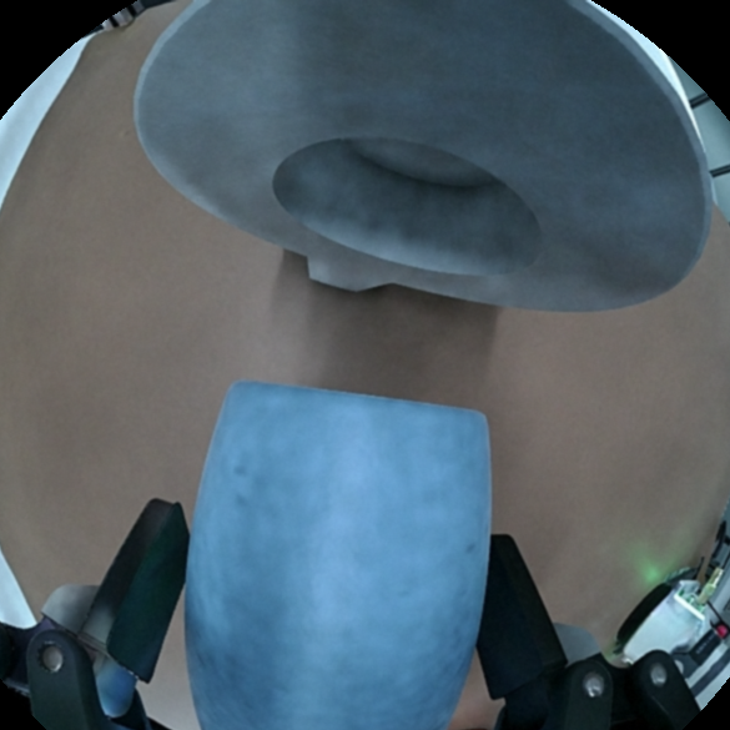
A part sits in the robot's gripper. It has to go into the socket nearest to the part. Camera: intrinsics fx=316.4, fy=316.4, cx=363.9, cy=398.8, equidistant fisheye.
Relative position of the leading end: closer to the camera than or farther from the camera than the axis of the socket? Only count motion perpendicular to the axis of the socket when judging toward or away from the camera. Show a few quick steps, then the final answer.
Leading end at [359, 395], socket at [404, 224]
Gap along the axis ≈ 44.7 mm
Pushed straight in, it lands at [411, 201]
Its miss has a component of 23.7 px closer to the camera
Scale that way ≈ 1.74 px/mm
Offset = 23.7 / 1.74 = 13.6 mm
=> Closer
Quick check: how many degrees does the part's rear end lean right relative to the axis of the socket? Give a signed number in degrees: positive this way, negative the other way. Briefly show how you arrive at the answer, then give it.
Leading end at [359, 395]
50 mm back along its center line: [333, 598]
If it were straight, that would be at [311, 578]
The difference has a component of 25.4 px right
At about 3.95 px/mm, that's 25.4 / 3.95 = 6.4 mm
Its rear end leans asin(6.4 / 50) = 7° that way, so its leading end points left
=> 7
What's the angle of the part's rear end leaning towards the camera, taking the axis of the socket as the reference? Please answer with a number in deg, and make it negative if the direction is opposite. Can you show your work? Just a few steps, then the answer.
If it were straight, the part would be seen about 98° from end-on
It's seen about 90° from end-on
Its rear end leans 98 - 90 = 8° closer to the camera, so its leading end points farther from the camera
=> 8
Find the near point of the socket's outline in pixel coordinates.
[426, 144]
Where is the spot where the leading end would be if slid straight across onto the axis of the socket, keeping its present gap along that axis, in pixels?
[360, 387]
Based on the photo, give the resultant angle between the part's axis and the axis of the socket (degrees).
11 deg
